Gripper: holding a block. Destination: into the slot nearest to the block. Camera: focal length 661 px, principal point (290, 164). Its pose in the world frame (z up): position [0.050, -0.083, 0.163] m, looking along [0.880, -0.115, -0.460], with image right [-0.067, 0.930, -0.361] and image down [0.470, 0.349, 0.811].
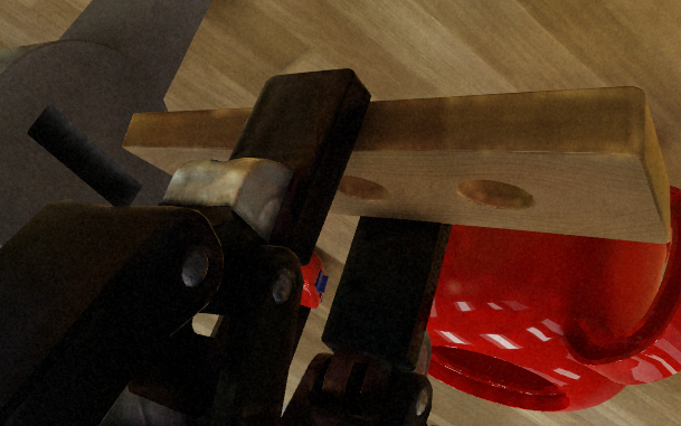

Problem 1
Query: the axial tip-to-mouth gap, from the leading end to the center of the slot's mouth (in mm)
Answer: 33.0 mm
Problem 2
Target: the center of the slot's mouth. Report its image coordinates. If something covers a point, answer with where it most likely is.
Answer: (89, 161)
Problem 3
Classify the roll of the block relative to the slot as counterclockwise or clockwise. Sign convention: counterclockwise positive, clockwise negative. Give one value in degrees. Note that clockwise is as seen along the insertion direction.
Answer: 13
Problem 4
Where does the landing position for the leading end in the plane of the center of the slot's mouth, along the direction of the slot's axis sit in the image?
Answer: (100, 159)
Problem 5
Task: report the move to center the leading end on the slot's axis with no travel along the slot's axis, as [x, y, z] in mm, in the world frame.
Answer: [-2.5, -1.7, 2.9]
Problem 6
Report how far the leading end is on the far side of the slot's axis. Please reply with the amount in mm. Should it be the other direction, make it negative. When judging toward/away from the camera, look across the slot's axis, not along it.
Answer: 4.1
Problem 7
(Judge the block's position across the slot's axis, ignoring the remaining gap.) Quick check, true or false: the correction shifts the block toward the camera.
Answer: True
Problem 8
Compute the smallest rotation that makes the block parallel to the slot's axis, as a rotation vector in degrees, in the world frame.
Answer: [0, 0, -1]
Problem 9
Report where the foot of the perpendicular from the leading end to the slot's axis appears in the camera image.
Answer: (166, 164)
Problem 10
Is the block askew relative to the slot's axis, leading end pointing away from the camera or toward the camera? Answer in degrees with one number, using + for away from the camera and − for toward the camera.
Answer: 1
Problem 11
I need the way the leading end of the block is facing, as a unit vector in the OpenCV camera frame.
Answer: [-0.80, -0.02, 0.60]
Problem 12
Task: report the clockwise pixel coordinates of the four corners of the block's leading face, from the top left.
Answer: (130, 111), (227, 172), (218, 203), (117, 147)
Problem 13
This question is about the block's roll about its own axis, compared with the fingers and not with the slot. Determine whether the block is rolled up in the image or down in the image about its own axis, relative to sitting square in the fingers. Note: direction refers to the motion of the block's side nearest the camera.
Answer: Down
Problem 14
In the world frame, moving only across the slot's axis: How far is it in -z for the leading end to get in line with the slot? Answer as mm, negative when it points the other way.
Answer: -2.9
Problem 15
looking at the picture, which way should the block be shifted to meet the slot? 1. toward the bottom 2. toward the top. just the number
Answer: 1
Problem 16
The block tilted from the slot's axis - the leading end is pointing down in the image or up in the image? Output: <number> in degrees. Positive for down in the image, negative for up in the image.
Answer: 0
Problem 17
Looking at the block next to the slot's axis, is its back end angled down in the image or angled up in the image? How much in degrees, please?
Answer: 0 degrees
